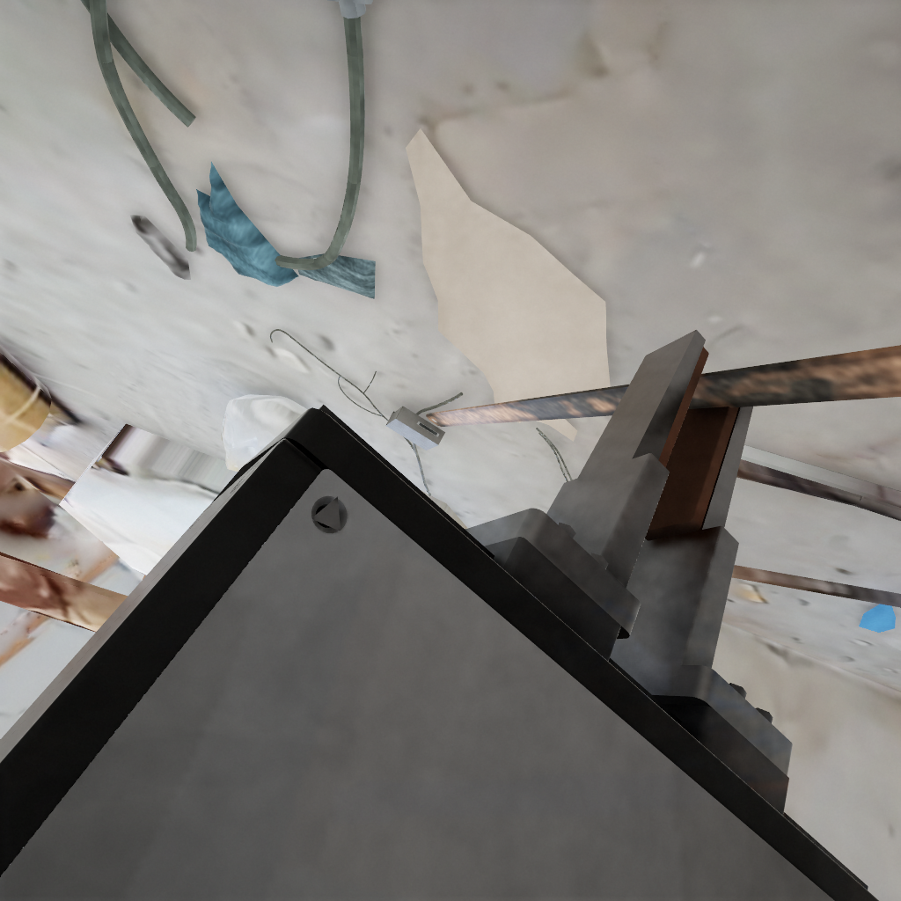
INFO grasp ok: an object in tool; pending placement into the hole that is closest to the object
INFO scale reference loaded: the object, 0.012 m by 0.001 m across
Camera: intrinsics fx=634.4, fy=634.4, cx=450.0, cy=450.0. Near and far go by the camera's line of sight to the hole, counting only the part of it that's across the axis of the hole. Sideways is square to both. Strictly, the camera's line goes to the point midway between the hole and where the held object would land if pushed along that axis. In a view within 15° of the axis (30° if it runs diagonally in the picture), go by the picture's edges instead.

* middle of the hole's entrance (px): (428, 429)
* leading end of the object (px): (431, 420)
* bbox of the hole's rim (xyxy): [418, 422, 437, 435]
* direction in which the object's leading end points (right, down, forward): [-0.31, -0.02, 0.95]
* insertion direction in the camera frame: [-0.31, 0.11, 0.95]
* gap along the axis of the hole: 2.9 mm
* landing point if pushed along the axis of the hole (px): (430, 421)

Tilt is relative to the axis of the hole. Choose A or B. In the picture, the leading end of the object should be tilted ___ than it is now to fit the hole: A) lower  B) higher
A

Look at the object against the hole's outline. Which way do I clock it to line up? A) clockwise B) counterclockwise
B

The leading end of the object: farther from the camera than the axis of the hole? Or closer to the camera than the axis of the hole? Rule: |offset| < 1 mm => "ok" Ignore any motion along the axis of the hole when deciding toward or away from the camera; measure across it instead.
farther

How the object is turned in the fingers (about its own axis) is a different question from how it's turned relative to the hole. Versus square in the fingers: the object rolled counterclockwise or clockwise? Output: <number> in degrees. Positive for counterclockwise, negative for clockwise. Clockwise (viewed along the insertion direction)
4
